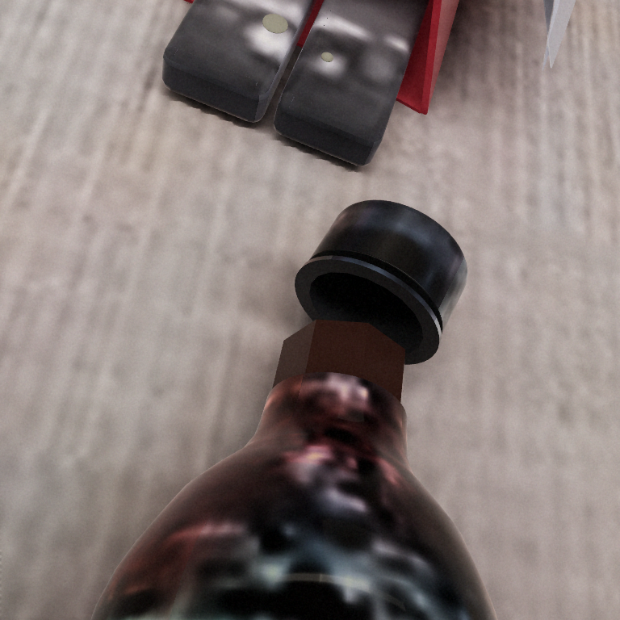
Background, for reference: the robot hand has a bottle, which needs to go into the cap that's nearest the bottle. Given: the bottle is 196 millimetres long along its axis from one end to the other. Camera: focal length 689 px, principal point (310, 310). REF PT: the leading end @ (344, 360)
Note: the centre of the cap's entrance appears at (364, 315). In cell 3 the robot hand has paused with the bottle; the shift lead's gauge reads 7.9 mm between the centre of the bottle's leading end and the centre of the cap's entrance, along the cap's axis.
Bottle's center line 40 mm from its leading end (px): (314, 558)
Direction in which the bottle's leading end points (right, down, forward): [0.15, -0.74, 0.65]
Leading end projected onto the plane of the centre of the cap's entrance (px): (362, 329)
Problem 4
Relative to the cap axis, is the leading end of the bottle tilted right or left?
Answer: Left
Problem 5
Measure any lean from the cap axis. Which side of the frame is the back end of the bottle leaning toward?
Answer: Right
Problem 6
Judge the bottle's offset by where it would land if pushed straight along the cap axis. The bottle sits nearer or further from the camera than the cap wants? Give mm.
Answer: Further, 5.4 mm.
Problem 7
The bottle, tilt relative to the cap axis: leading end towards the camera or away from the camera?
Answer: Away
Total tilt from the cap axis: 20.4 degrees
